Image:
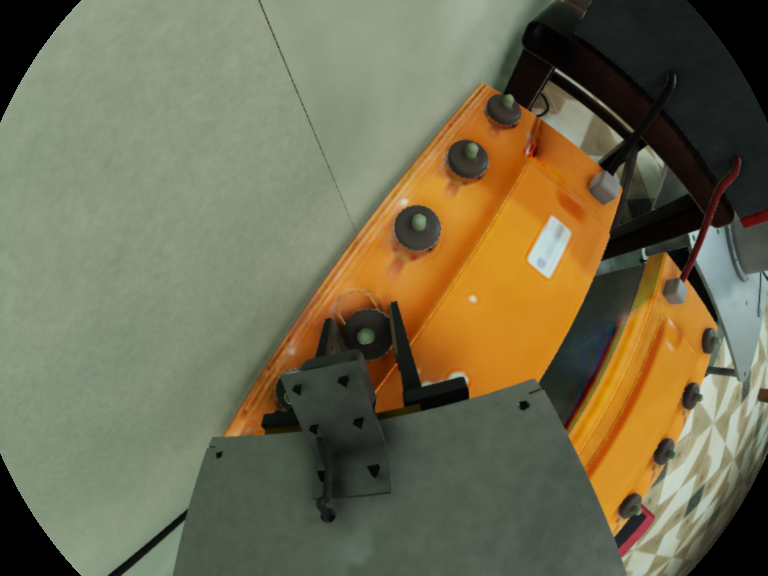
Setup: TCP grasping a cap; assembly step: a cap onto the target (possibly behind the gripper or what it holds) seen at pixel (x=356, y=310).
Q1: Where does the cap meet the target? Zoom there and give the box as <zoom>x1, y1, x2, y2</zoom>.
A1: <zoom>320, 260, 450, 390</zoom>
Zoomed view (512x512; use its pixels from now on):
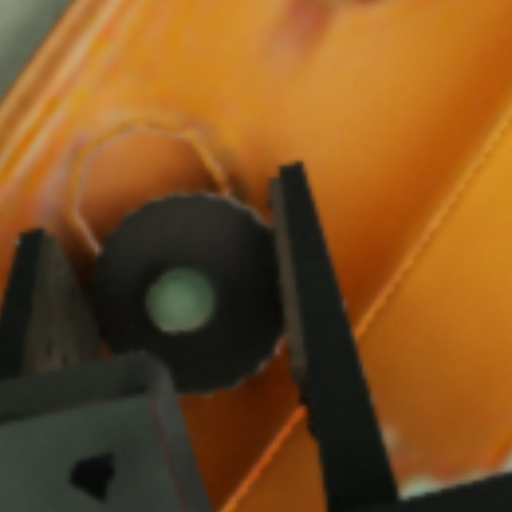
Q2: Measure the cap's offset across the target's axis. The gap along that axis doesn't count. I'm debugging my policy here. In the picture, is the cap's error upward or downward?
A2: Downward
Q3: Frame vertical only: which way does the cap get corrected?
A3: Toward the top
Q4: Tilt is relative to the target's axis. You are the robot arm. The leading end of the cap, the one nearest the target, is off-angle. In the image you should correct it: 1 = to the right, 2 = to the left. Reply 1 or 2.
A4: 2
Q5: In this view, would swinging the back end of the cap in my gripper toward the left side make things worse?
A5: Yes
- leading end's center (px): (196, 291)
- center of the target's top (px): (145, 199)
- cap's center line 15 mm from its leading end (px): (182, 299)
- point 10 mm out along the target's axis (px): (138, 198)
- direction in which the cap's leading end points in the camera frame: [0.10, 0.07, 0.99]
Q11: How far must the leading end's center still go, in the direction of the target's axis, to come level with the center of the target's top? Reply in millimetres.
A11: Can't tell exactly when looking along the axis: probably 0 to 22 mm. A side view would help.
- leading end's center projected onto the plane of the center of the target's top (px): (198, 290)
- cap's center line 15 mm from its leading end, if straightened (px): (189, 296)
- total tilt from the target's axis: 5°
